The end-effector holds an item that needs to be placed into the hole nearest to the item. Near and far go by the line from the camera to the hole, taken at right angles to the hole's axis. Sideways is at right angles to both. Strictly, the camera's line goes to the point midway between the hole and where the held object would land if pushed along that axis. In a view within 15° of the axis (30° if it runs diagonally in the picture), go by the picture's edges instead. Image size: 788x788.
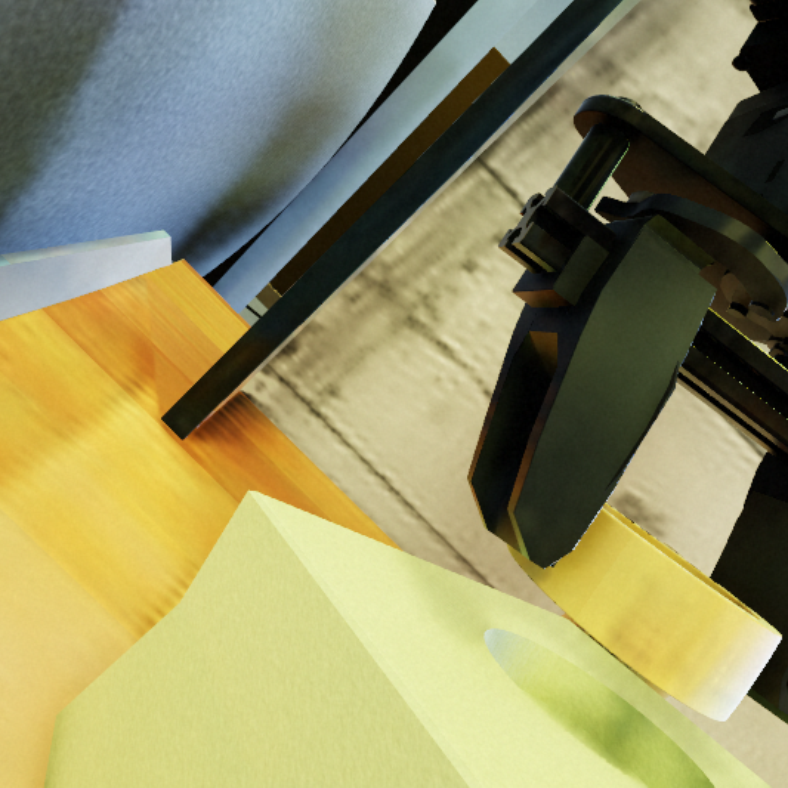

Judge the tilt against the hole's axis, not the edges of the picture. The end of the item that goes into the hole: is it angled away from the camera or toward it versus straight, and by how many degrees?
Away from the camera, 2°
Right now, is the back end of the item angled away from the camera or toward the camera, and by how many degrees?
Toward the camera, 2 degrees
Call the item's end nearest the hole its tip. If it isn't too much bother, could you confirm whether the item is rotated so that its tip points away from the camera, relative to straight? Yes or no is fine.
Yes
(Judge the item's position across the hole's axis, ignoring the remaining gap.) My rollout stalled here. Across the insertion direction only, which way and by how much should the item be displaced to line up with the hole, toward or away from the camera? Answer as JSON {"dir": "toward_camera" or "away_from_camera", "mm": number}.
{"dir": "away_from_camera", "mm": 3.0}
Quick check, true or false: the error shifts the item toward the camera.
True
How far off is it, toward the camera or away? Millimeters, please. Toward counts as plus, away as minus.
+3.0 mm
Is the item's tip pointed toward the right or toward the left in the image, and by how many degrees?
Toward the left, 6°
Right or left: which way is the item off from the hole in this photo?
It's off to the left.
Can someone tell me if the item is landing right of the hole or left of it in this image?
It's landing left of it.
